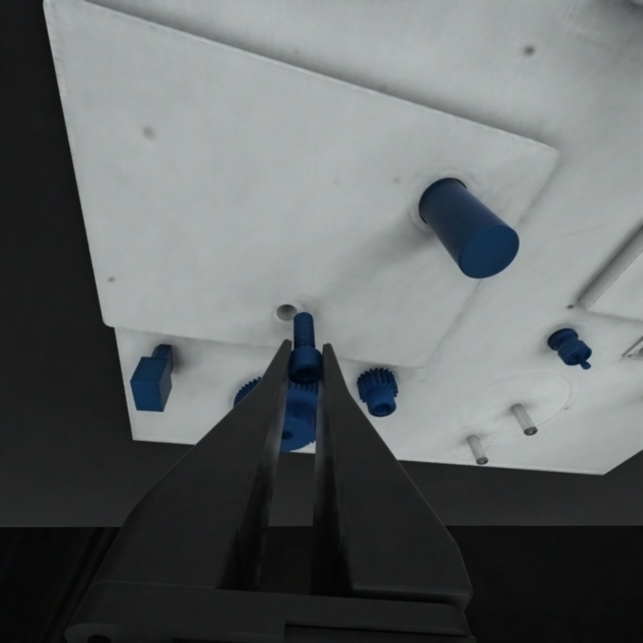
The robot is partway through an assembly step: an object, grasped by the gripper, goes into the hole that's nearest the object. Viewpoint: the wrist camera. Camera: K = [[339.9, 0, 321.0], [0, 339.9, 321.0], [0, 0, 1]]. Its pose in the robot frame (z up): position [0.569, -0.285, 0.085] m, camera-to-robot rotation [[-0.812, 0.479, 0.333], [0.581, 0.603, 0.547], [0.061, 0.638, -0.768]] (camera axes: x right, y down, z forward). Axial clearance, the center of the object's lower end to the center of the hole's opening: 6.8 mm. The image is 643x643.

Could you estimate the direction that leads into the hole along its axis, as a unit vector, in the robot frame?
[0.00, 0.00, -1.00]
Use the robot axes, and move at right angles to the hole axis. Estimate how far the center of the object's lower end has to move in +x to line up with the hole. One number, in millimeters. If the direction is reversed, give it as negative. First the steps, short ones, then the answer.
Move right ≈ -6.9 mm, along [-0.78, 0.62, 0.00]
Move away from the camera ≈ 2.0 mm, along [0.62, 0.78, 0.00]
x: -6.9 × -0.78 + 2.0 × 0.62 = 6.6 mm
So: 6.6
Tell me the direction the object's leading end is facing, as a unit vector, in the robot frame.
[-0.04, -0.07, -1.00]
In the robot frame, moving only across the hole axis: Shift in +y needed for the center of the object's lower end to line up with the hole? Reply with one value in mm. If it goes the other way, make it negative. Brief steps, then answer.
Move right ≈ -6.9 mm, along [-0.78, 0.62, 0.00]
Move away from the camera ≈ 2.0 mm, along [0.62, 0.78, 0.00]
y: -6.9 × 0.62 + 2.0 × 0.78 = -2.7 mm
So: -2.7
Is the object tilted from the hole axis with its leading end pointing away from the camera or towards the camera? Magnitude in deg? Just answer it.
4° towards
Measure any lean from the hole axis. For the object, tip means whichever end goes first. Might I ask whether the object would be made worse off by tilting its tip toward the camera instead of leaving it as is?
Yes
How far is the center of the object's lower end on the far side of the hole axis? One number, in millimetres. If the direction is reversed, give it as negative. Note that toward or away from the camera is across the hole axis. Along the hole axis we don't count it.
-2.0
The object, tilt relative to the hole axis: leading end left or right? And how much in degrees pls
0°
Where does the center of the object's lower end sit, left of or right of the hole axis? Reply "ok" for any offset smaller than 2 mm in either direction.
Right
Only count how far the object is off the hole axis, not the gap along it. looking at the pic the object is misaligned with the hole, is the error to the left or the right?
to the right
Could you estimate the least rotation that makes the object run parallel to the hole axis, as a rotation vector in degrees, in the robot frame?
[4, -2, 0]
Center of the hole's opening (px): [287, 313]
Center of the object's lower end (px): [303, 319]
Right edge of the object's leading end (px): [313, 319]
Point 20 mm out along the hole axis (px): [286, 345]
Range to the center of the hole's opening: 14.6 cm
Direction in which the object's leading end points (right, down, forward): [-0.07, -0.69, 0.72]
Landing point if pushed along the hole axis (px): [303, 309]
